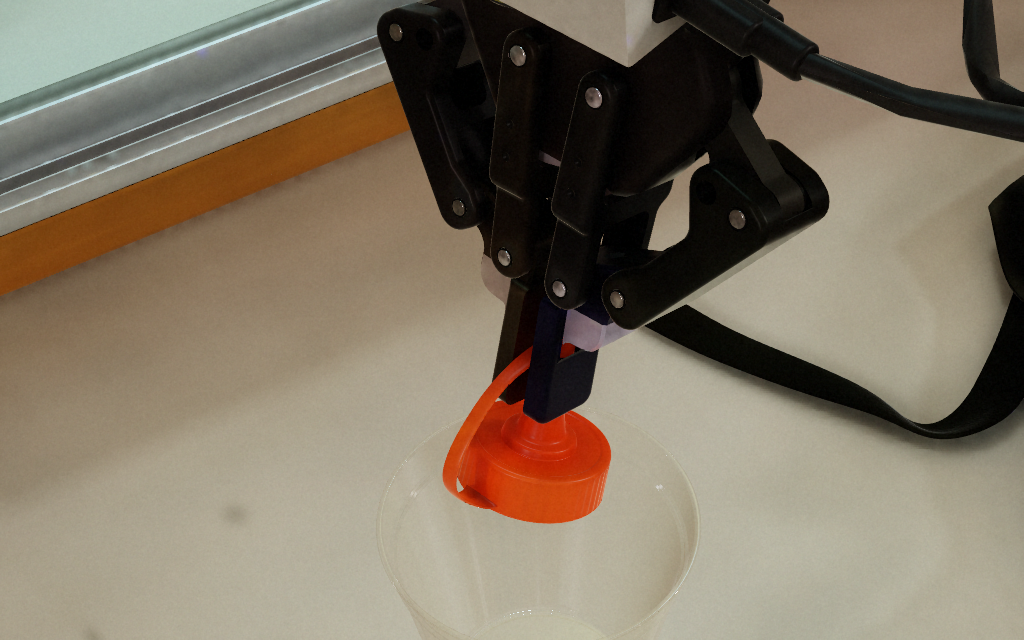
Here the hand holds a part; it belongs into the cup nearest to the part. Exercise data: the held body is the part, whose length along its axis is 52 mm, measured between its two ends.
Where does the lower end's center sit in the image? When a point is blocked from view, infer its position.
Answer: (527, 480)

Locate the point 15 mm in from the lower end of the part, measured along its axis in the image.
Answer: (537, 435)

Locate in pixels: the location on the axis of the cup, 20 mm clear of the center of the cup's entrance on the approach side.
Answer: (537, 474)

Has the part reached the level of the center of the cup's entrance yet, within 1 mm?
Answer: No

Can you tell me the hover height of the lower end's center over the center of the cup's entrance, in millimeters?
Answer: 23.3 mm

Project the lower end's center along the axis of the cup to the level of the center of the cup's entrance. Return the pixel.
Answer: (528, 533)

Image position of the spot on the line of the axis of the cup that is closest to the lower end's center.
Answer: (537, 466)

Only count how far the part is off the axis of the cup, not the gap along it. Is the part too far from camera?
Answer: No

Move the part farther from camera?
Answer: Yes

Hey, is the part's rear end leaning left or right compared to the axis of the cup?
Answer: Right

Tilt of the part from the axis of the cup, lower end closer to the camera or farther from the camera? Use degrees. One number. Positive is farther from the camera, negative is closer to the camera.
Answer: -15.5
